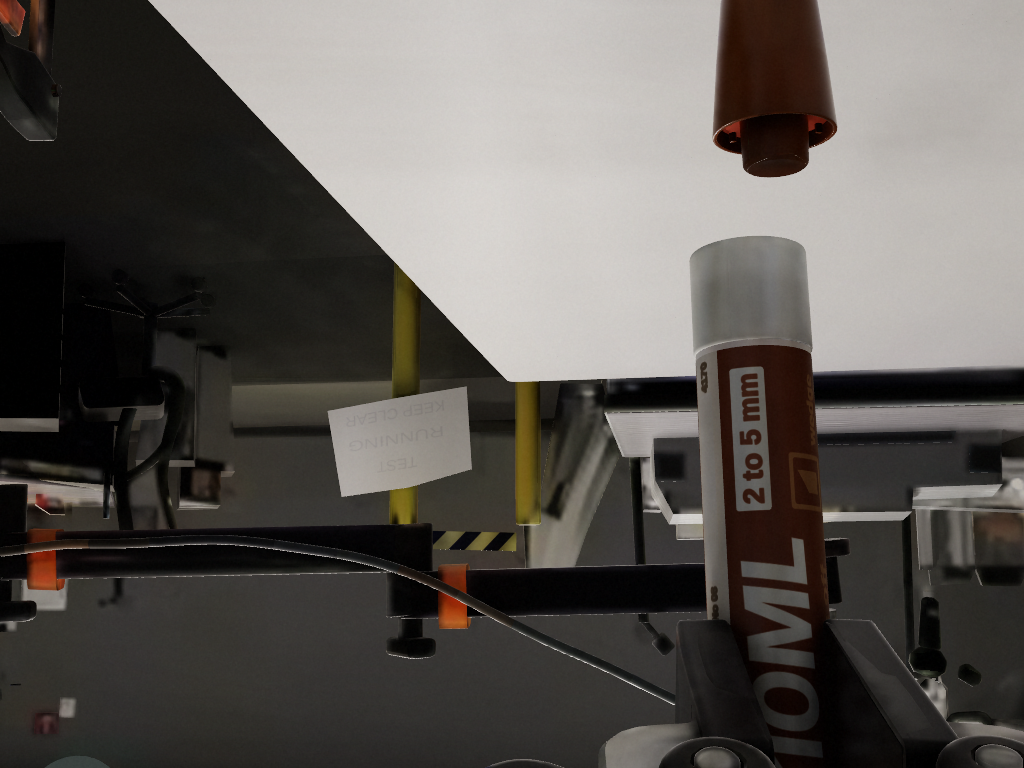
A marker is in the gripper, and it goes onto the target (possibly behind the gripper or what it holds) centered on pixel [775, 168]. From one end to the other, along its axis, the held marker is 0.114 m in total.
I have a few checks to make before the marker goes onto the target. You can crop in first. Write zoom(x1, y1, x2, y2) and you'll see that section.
zoom(500, 60, 960, 520)
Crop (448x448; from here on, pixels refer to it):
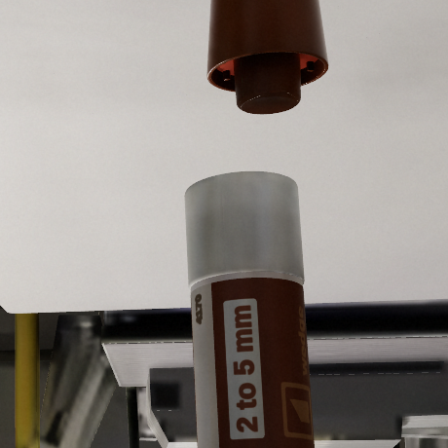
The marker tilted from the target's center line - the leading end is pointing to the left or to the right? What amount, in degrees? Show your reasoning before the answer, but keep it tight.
Leading end at (240, 190)
30 mm back along its center line: (251, 375)
If it were straight, that would be at (248, 377)
The difference has a component of 2.9 px to the right
At about 6.61 px/mm, that's 2.9 / 6.61 = 0.4 mm
Its tail end leans asin(0.4 / 30) = 1° that way, so its leading end points to the left
Answer: 1° left
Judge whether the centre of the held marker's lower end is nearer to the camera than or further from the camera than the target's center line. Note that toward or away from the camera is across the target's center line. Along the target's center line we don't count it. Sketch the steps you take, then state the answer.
Leading end at (240, 190), target at (268, 105)
Gap along the axis ≈ 13.1 mm
Pushed straight on, it lands at (237, 111)
Its miss has a component of 3.4 px further from the camera
Scale that way ≈ 2.01 px/mm
Offset = 3.4 / 2.01 = 1.7 mm
Answer: further
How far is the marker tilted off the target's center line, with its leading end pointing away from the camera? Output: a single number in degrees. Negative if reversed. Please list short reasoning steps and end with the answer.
Leading end at (240, 190)
30 mm back along its center line: (251, 375)
If it were straight, that would be at (248, 377)
The difference has a component of 1.7 px nearer to the camera
At about 0.62 px/mm, that's 1.7 / 0.62 = 2.7 mm
Its tail end leans asin(2.7 / 30) = 5° that way, so its leading end points further from the camera
Answer: 5
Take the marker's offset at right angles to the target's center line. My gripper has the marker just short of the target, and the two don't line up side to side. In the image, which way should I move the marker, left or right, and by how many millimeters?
Right, 5.0 mm
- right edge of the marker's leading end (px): (297, 185)
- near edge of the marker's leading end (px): (238, 170)
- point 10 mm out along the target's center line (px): (271, 166)
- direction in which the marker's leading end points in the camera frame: [-0.01, -0.97, 0.24]
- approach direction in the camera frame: [-0.01, -0.99, 0.15]
